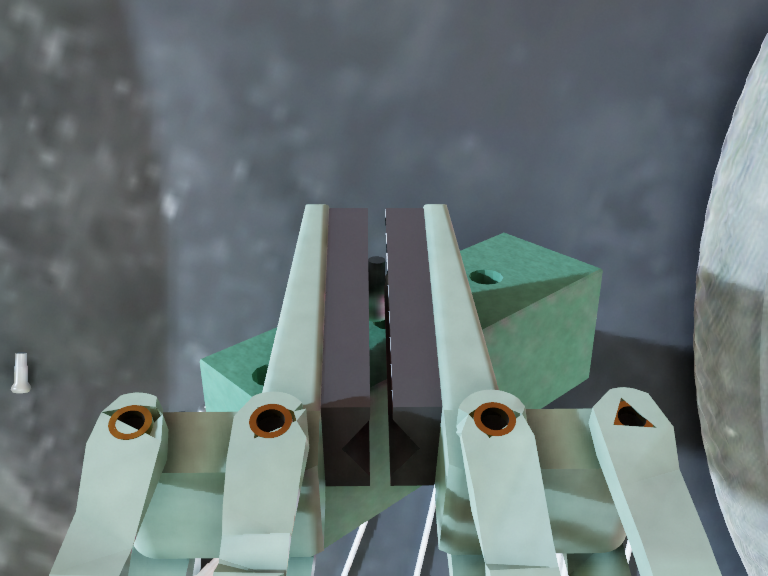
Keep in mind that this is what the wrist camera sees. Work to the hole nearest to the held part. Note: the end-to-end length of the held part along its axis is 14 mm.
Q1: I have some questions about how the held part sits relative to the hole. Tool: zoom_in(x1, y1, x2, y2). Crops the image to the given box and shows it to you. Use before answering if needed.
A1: zoom_in(290, 240, 440, 390)
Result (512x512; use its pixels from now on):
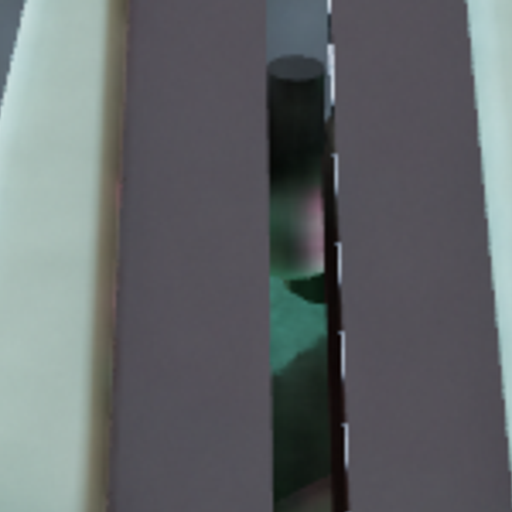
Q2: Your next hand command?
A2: Shift the held part 3.4 mm right and 5.1 mm to the far side. Then push it straight in.
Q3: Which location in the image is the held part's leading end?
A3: (291, 261)
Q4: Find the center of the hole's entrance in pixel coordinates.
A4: (344, 275)
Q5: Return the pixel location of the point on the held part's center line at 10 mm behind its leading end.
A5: (294, 119)
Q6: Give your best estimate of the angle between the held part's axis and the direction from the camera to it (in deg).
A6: 60 degrees
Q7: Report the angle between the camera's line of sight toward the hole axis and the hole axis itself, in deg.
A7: 61 degrees
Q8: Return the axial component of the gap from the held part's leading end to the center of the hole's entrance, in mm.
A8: 3.9 mm
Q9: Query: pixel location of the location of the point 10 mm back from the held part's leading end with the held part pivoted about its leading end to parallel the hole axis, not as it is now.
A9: (289, 119)
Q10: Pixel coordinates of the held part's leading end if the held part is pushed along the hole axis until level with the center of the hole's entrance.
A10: (291, 314)
